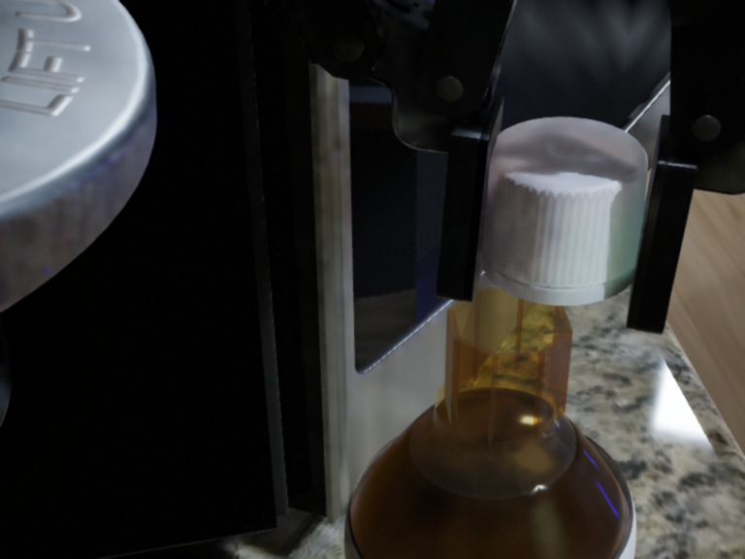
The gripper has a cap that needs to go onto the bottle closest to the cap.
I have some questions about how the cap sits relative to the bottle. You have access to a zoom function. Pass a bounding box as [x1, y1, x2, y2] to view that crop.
[325, 20, 745, 440]
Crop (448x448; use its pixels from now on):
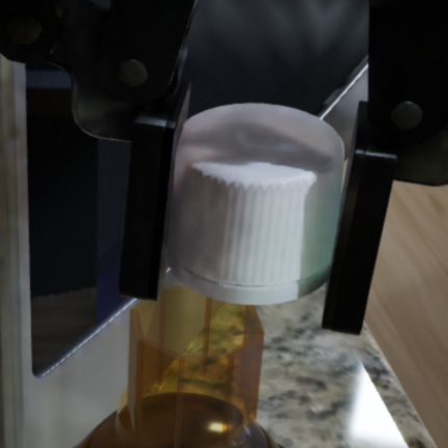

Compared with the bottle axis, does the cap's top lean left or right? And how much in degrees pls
1° left

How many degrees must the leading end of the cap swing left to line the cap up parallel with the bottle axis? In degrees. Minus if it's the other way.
1

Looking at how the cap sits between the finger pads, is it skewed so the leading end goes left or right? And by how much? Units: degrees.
4° right

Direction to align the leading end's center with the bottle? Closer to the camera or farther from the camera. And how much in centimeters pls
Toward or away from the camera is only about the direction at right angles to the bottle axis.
0.0 cm

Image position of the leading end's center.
[249, 259]

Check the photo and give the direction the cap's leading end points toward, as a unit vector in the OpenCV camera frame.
[0.03, 0.84, 0.54]

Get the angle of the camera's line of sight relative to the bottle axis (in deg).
55

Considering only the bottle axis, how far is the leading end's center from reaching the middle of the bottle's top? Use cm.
1.4 cm

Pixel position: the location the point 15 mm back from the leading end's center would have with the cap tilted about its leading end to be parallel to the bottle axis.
[255, 187]
